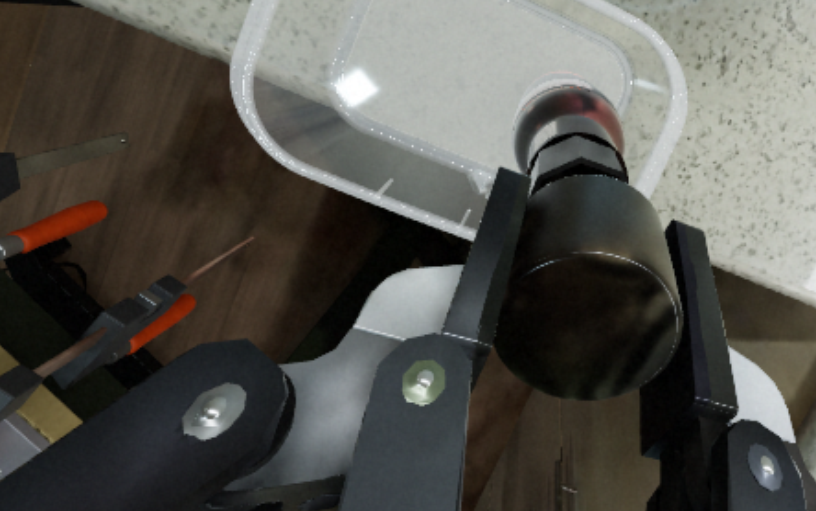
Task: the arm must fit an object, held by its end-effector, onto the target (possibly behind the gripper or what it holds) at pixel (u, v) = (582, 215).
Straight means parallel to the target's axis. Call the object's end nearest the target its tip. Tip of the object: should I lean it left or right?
Left.
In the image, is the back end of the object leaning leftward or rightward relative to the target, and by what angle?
Leftward, 6°
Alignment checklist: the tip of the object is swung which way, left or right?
right
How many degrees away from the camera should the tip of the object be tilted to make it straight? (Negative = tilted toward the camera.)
10°
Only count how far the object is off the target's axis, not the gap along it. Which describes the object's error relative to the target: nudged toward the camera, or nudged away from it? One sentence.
It's nudged away from the camera.
